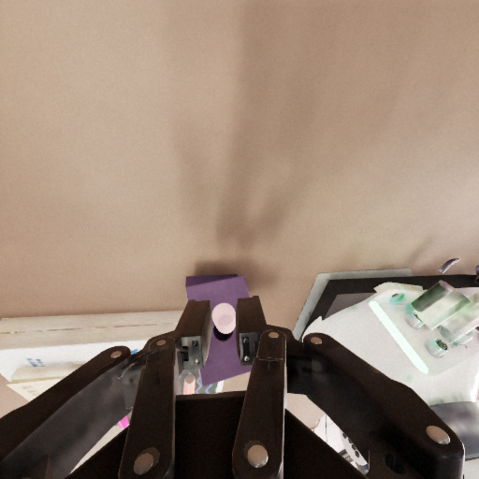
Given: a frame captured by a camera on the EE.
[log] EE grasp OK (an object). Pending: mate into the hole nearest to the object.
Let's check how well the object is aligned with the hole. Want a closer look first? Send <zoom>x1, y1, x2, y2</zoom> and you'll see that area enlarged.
<zoom>180, 290, 280, 390</zoom>
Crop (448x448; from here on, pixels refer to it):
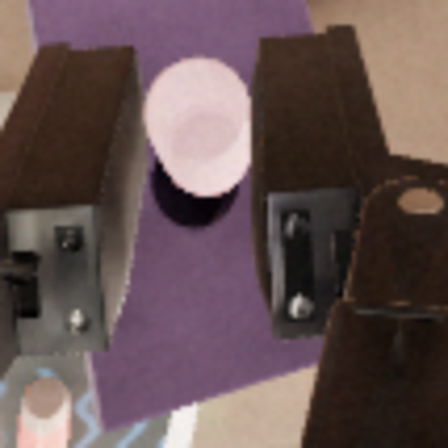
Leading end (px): (207, 148)
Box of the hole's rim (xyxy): [151, 135, 238, 227]
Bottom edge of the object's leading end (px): (206, 195)
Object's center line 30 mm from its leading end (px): (197, 112)
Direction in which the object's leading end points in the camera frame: [0.00, 0.48, 0.88]
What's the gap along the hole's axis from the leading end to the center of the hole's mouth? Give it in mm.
Unclear when looking along the axis: about 12 to 35 mm. A side view would settle it.
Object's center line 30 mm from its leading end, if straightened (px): (239, 119)
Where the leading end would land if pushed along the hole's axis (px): (190, 163)
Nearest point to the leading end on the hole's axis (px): (212, 167)
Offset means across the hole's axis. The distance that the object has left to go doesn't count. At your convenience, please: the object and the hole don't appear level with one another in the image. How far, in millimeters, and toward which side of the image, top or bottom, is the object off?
Toward the top, 3.1 mm
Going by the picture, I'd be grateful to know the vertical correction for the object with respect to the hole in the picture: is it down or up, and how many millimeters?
Down, 3.1 mm
